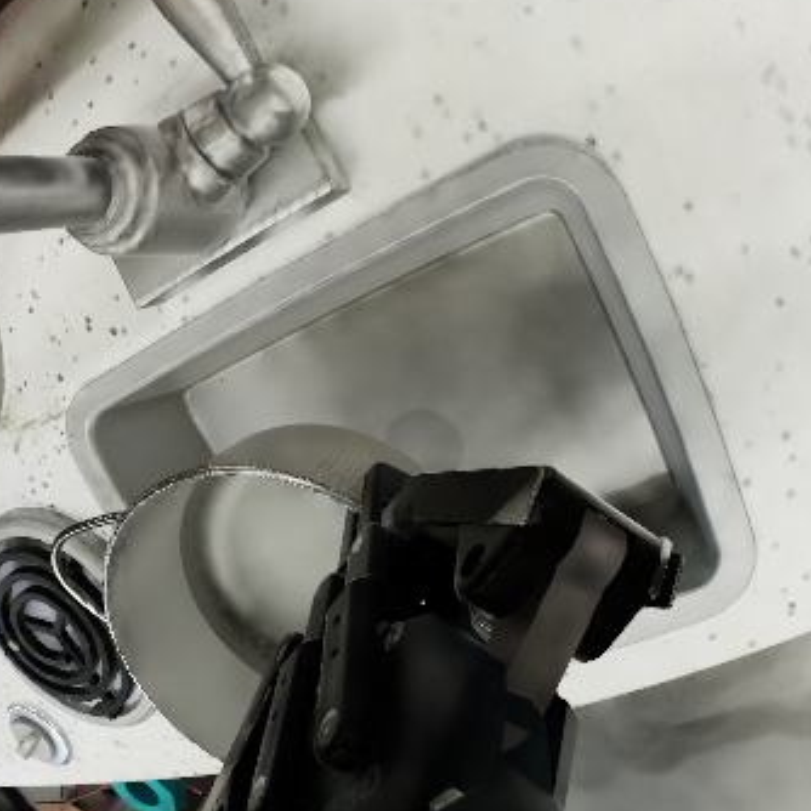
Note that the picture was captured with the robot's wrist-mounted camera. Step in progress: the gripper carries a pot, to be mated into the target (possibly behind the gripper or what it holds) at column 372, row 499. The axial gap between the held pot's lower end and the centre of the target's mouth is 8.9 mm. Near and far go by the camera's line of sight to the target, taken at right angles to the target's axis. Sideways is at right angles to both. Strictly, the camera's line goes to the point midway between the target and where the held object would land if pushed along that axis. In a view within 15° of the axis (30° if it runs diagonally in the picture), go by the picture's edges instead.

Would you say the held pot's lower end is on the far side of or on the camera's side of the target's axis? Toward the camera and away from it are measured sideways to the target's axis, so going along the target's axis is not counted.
far side
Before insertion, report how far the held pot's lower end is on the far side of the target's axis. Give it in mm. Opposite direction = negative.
27.7
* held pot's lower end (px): (334, 561)
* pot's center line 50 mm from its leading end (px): (285, 635)
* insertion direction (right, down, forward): [0.25, -0.32, 0.91]
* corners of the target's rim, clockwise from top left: (76, 422), (563, 163), (728, 579), (251, 709)
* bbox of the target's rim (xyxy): [76, 163, 728, 709]
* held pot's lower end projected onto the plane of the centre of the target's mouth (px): (341, 551)
